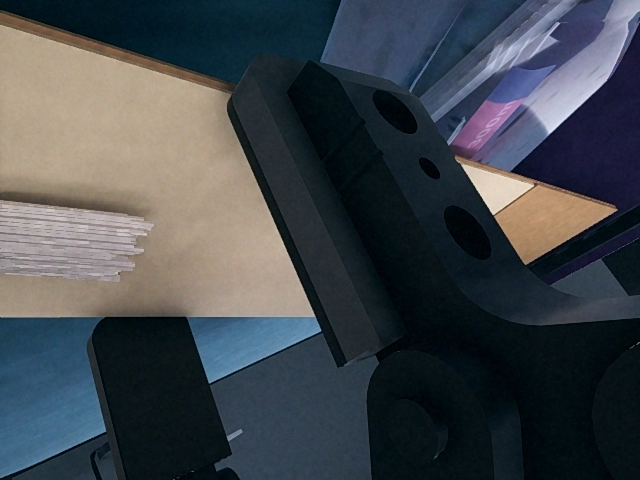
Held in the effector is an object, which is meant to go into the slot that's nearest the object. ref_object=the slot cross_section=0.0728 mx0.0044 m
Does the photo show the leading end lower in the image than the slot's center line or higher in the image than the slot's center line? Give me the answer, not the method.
lower

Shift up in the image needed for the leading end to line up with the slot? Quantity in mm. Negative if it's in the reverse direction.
2

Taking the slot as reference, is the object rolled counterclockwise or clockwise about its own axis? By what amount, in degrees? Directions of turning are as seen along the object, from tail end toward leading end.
clockwise, 1°

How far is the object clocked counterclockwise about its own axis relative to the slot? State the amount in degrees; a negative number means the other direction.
-1

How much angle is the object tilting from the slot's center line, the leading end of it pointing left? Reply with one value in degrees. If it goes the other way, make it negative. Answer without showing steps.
-17

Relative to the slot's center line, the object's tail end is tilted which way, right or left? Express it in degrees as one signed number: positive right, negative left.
-17

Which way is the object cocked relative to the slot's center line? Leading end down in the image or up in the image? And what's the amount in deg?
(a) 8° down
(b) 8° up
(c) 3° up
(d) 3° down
a

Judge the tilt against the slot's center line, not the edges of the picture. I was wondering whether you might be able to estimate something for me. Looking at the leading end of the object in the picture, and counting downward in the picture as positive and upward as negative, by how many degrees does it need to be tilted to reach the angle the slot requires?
-8°

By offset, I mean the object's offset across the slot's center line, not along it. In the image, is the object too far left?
Yes

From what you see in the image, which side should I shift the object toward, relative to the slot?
The right

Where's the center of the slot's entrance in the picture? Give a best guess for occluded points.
[553, 262]

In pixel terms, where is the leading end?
[514, 269]

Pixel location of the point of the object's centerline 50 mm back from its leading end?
[408, 257]

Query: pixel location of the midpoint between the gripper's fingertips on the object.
[194, 233]

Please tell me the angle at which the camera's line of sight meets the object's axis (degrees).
30°

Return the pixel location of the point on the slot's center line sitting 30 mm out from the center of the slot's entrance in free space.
[533, 271]

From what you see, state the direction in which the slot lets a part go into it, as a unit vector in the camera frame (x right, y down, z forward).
[0.58, -0.05, 0.81]

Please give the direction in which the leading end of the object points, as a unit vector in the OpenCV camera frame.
[0.79, 0.10, 0.61]

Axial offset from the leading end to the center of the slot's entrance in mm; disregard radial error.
Can't tell exactly when looking along the axis: probably 6 to 25 mm. A look from the side would help.

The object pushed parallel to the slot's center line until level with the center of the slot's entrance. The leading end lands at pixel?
[521, 266]

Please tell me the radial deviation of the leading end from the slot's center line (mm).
10 mm
